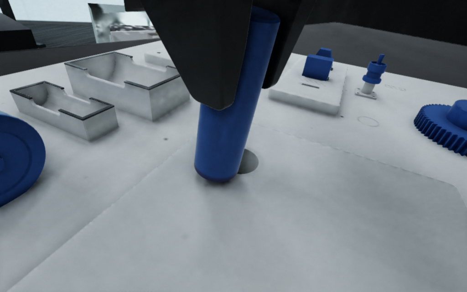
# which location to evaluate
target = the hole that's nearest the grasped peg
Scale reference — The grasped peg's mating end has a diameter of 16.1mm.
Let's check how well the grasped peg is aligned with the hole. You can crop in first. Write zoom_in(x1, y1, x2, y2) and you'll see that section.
zoom_in(110, 70, 280, 240)
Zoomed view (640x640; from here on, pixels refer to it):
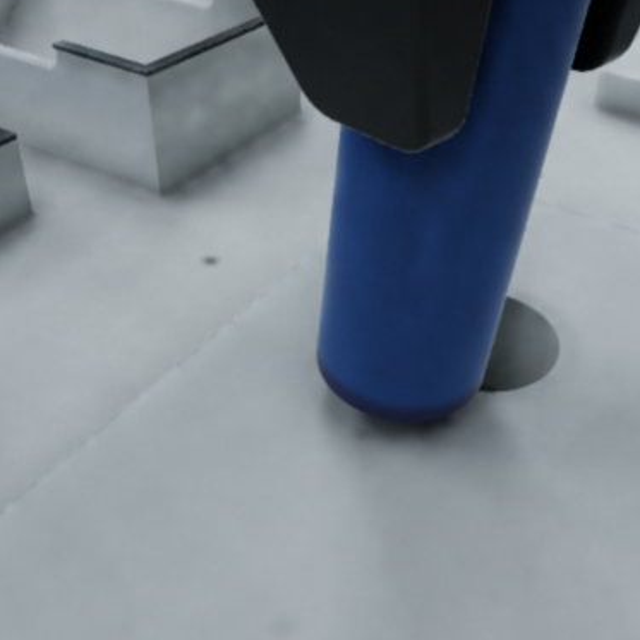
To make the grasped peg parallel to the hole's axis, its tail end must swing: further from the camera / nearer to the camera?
further
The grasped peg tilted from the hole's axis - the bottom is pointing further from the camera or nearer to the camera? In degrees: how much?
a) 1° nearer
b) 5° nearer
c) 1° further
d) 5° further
d
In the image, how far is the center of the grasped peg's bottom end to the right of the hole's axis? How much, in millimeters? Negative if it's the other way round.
-7.7
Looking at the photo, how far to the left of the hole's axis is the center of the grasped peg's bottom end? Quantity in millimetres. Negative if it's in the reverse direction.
7.7
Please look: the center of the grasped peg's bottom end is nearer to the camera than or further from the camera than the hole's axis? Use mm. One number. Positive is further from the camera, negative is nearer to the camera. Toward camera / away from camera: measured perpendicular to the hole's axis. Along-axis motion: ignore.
-8.8
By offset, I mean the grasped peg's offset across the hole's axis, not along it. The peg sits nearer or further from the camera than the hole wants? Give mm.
Nearer, 8.8 mm.
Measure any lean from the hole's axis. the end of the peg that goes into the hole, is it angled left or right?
left
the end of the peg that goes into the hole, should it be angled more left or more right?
right
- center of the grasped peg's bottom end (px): x=400, y=360
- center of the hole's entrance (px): x=480, y=336
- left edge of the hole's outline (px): x=400, y=328
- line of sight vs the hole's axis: 52°
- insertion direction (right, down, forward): [-0.10, 0.81, 0.57]
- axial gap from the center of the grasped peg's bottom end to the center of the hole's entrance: 3.0 mm
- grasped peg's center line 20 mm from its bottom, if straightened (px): x=413, y=175
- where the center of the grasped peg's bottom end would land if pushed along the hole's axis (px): x=399, y=384
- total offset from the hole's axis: 11.7 mm
